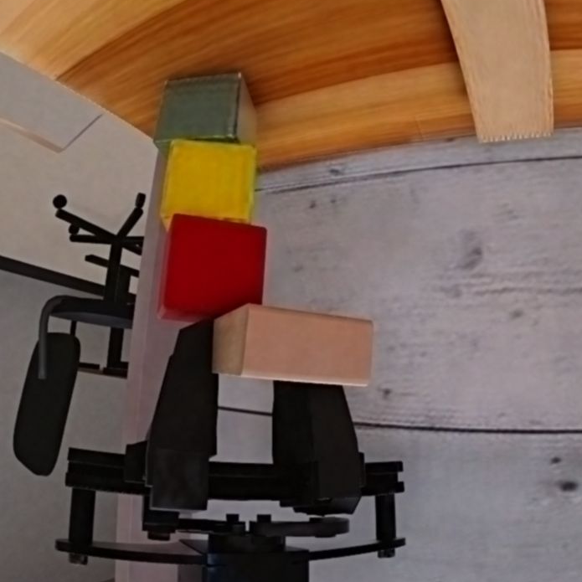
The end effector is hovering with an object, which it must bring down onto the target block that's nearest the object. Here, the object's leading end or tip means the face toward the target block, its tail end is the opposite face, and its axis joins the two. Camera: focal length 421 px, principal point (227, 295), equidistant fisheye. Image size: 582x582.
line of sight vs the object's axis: 84°
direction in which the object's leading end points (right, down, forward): [0.10, -0.98, 0.18]
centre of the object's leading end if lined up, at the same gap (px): (203, 325)
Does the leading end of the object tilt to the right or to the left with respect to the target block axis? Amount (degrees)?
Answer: 1° right
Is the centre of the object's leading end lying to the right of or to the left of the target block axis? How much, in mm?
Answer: 15.3 mm right
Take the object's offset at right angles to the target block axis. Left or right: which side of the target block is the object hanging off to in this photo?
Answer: right
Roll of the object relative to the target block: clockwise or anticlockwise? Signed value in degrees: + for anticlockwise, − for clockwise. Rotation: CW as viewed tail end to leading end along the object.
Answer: 0
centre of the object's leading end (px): (253, 328)
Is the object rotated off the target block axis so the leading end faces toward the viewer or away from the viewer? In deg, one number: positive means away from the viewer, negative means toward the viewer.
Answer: 0
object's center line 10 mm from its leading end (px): (249, 360)
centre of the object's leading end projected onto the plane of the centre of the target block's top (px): (253, 321)
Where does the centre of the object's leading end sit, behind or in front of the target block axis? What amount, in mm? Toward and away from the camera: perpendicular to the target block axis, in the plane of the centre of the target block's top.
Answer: Can't tell exactly from this view: somewhere between 7.0 mm in front and 3.0 mm behind. I'd look again from closer, or from another side.
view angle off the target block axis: 83°
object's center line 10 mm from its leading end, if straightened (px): (250, 360)
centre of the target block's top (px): (204, 319)
